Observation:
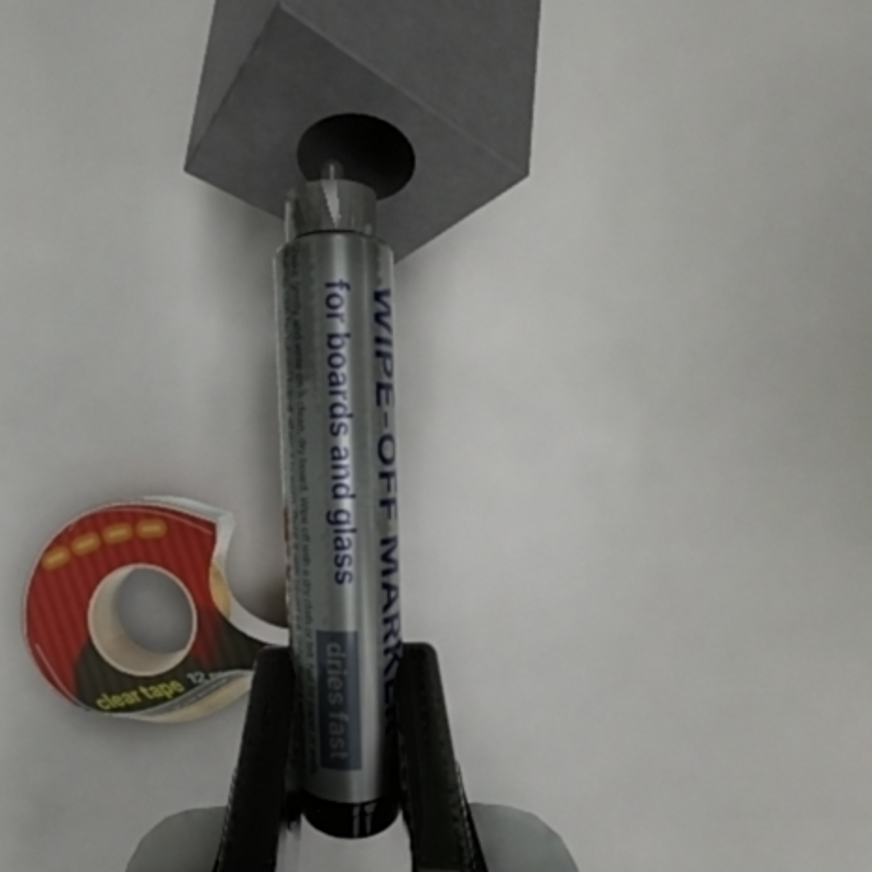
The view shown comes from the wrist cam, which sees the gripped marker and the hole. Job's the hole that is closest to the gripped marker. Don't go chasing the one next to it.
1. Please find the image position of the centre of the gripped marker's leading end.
(330, 161)

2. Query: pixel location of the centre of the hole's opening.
(355, 162)

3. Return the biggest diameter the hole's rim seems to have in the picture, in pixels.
119 px

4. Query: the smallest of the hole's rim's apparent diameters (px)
88 px

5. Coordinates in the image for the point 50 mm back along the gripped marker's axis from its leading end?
(340, 483)

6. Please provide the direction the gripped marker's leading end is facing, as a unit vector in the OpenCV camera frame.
[-0.04, -1.00, -0.07]

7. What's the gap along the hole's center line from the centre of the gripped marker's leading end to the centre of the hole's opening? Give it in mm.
3 mm

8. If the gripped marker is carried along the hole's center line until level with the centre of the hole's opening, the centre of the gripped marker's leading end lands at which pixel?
(332, 143)

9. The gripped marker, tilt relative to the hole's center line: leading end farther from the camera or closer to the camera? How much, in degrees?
Closer, 13°

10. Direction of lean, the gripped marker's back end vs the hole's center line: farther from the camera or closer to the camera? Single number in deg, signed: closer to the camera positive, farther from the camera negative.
-13

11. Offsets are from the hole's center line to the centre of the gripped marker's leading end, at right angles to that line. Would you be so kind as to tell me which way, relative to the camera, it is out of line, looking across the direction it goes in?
Toward the camera

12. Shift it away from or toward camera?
Away

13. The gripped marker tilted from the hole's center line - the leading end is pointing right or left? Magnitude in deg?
Left, 10°
